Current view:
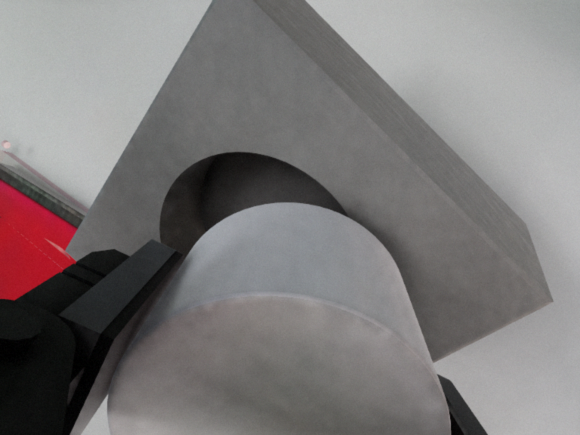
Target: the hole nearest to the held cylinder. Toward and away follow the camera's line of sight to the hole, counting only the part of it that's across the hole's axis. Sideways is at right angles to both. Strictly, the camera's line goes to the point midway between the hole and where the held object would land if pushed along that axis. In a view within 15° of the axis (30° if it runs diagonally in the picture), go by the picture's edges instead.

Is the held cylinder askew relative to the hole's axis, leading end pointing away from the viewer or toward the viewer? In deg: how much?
away, 11°
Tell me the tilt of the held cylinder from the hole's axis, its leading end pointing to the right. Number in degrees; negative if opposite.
-12
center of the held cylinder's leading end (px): x=290, y=306
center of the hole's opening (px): x=254, y=260
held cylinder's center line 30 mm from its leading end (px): x=278, y=407
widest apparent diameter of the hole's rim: 225 px
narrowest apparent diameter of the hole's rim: 175 px
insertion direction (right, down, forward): [0.34, -0.41, 0.85]
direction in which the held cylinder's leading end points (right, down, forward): [0.07, -0.38, 0.92]
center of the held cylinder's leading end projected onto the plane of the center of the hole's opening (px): x=302, y=284
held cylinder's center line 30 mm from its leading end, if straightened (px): x=233, y=406
